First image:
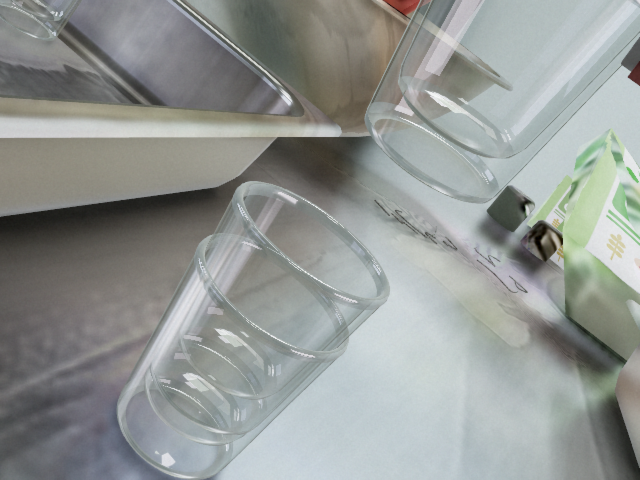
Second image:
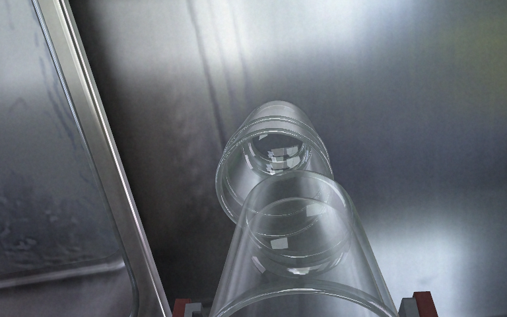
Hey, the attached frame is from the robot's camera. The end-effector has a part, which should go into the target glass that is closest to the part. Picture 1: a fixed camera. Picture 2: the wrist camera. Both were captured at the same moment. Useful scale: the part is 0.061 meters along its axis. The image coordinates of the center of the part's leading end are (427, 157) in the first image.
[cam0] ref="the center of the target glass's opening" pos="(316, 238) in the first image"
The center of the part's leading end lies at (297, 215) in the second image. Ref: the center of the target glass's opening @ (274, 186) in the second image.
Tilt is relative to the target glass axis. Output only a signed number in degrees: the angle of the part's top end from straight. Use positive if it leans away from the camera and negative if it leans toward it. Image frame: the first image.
-10

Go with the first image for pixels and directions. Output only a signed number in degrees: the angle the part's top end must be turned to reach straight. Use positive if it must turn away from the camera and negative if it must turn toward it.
10

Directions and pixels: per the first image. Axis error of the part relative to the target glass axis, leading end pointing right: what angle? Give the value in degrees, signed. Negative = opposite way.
3

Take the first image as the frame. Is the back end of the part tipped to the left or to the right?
left

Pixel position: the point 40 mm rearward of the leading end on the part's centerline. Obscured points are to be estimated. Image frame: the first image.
(520, 23)

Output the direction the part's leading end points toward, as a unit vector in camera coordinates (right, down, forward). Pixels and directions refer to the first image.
[-0.47, 0.74, 0.48]

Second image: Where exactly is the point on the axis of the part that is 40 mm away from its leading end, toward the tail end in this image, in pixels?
(300, 302)

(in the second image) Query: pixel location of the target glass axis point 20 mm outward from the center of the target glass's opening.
(272, 206)

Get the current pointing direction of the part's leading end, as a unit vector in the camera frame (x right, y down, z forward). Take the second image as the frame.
[0.06, -0.51, 0.86]

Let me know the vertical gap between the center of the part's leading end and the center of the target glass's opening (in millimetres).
36 mm

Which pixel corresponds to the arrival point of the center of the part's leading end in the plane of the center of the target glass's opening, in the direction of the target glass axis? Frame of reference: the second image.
(296, 176)

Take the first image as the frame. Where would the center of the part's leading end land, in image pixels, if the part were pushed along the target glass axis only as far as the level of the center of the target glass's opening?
(347, 260)

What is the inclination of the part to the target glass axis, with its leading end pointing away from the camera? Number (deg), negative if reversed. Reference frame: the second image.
-10
